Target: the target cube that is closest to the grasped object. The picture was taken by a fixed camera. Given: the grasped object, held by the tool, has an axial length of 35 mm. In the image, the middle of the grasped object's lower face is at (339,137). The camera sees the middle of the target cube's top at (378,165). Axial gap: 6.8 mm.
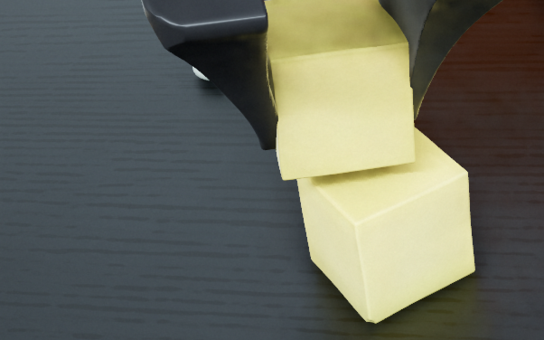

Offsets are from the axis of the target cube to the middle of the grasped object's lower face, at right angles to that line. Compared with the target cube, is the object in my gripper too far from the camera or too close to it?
It's too far from the camera.
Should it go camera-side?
Yes.
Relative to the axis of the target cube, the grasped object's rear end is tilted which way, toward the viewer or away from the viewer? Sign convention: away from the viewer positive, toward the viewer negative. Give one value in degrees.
2.1
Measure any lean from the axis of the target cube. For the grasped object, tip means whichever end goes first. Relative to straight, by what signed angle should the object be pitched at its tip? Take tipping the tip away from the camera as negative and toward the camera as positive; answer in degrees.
-2.1°
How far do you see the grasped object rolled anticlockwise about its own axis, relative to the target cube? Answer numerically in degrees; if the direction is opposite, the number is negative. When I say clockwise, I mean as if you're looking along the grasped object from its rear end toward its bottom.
-20.3
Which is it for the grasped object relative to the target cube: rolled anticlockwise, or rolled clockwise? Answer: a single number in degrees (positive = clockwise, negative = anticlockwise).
20.3
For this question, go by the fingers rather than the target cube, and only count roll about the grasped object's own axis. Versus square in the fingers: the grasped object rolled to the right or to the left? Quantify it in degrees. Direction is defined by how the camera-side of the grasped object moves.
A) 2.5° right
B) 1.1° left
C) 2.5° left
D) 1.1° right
C
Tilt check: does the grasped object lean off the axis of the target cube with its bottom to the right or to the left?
Left
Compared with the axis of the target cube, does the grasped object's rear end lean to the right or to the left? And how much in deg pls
4.8° right
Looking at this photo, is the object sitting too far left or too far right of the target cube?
It's sitting too far left.
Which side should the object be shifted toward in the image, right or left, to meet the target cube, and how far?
Right, 8.8 mm
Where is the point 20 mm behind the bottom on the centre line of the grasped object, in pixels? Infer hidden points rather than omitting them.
(334,71)
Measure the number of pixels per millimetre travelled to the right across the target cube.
3.8
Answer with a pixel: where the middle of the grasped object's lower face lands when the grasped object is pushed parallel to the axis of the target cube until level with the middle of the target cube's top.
(343,157)
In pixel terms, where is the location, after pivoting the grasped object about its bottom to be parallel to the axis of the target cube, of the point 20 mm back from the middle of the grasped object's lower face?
(328,73)
